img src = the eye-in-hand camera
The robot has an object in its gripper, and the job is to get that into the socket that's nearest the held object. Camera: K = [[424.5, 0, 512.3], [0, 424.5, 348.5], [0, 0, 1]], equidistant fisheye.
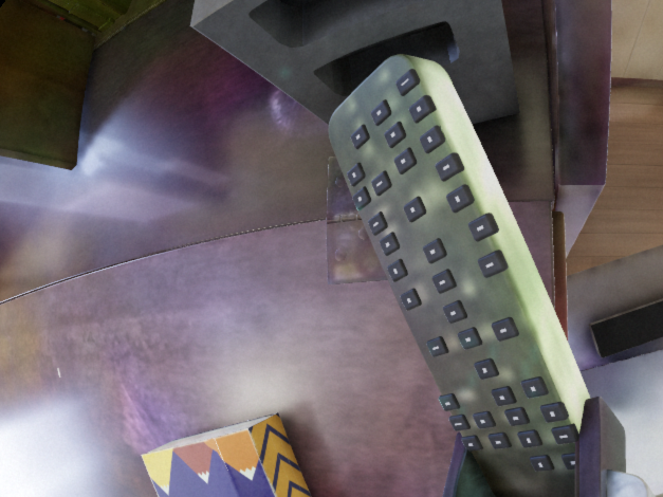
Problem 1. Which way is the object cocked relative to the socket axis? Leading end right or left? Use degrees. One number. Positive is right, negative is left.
-12.4
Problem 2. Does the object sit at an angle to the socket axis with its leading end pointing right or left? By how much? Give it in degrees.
left, 12.4°
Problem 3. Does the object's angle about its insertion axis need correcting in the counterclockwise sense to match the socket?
No.
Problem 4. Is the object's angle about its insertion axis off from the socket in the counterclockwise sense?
Yes.
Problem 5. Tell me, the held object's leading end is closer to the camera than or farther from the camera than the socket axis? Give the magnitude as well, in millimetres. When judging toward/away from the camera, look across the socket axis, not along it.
closer, 0.8 mm
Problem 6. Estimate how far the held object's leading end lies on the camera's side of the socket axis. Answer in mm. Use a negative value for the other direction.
0.8
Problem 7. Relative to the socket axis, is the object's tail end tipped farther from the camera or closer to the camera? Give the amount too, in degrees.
farther, 3.3°
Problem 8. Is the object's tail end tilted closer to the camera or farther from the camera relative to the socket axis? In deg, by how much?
farther, 3.3°
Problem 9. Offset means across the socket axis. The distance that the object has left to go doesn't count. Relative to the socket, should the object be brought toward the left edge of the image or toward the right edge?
It should be brought toward the right edge.
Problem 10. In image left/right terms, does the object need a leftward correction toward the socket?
No
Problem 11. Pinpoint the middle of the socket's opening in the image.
[388, 61]
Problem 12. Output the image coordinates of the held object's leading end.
[378, 86]
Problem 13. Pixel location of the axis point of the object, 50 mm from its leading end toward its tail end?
[437, 224]
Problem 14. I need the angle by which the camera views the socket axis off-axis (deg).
54.0°
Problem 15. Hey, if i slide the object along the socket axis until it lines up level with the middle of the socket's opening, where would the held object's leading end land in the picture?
[374, 62]
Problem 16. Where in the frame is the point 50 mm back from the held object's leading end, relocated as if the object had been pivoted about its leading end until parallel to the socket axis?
[402, 233]
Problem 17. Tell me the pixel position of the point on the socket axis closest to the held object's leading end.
[392, 85]
